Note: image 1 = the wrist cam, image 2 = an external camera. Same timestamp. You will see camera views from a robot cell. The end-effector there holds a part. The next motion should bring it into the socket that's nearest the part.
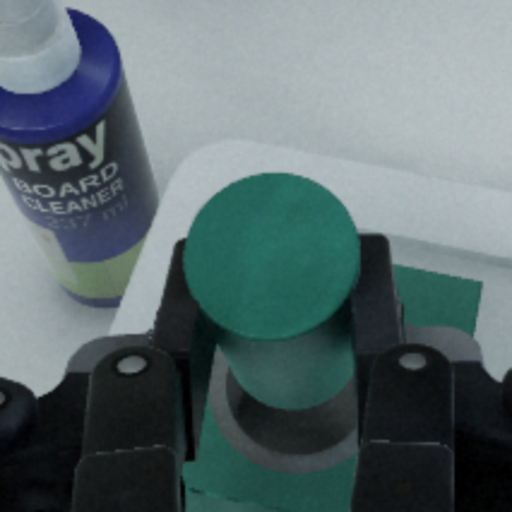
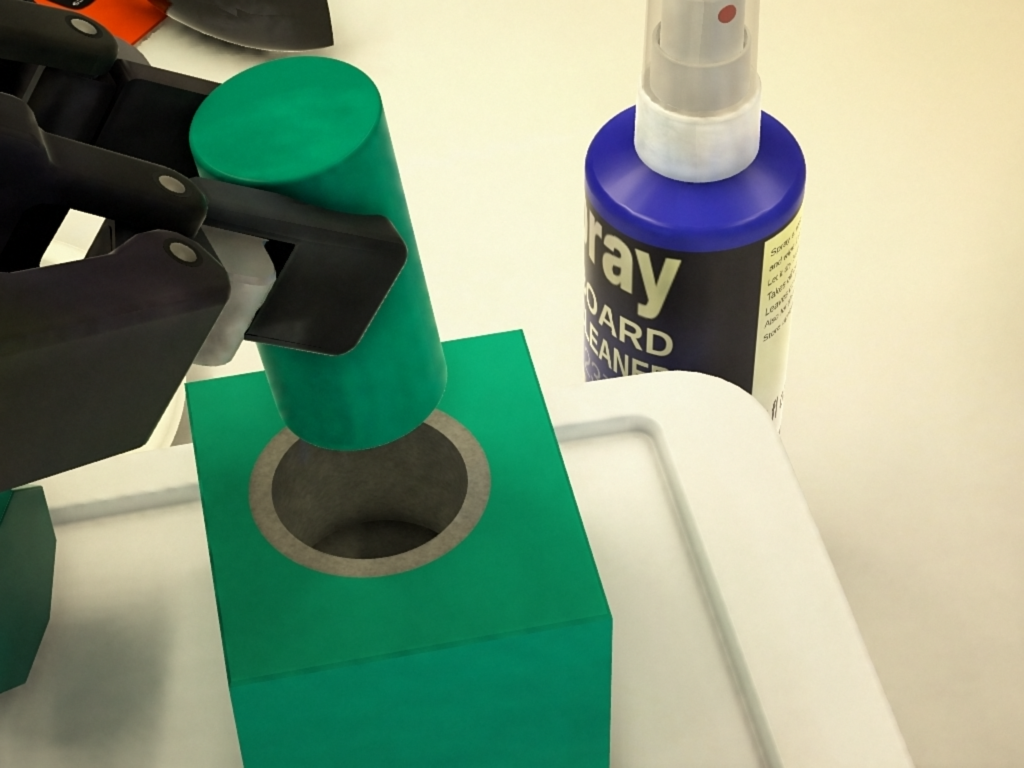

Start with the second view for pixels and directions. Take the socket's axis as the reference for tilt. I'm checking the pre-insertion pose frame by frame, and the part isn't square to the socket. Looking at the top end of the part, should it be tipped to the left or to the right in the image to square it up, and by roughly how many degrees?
To the right, about 7°
